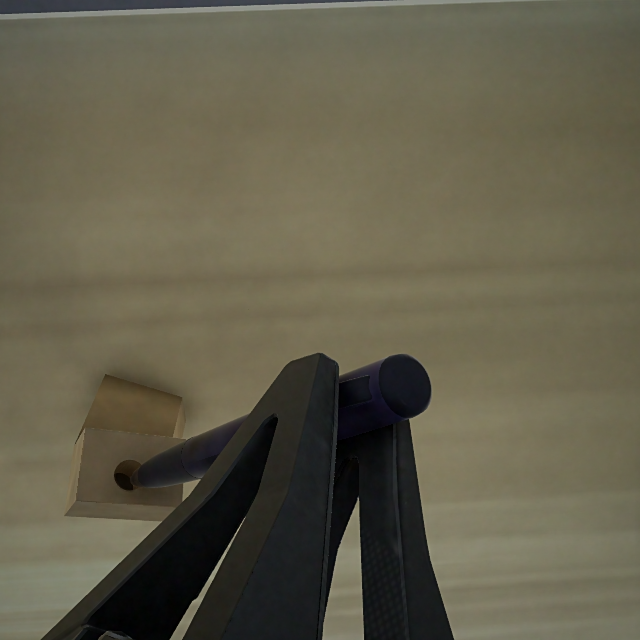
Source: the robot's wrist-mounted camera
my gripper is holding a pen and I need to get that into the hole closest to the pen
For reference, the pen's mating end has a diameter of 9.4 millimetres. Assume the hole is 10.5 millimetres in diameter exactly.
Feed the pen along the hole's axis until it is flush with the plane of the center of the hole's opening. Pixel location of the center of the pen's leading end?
[135, 480]
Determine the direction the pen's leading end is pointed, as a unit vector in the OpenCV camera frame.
[-0.60, 0.32, 0.73]
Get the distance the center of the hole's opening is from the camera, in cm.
23.5 cm
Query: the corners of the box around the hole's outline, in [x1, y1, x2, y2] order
[113, 459, 145, 490]
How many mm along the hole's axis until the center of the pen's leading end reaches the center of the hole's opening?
0.4 mm
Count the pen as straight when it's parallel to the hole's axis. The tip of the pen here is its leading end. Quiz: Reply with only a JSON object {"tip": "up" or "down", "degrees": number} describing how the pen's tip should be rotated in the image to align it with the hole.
{"tip": "down", "degrees": 5}
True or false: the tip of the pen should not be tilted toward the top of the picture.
True
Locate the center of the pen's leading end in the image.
[135, 479]
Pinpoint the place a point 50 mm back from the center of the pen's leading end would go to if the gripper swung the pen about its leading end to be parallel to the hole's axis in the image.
[179, 433]
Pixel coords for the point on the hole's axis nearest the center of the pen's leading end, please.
[130, 474]
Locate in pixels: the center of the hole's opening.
[129, 475]
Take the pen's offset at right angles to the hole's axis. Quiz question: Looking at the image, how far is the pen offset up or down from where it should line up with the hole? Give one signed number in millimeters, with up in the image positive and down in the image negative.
-1.5 mm
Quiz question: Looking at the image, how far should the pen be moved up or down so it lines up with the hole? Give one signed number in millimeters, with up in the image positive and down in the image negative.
+1.5 mm
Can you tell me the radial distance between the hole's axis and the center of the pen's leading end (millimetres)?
2.4 mm
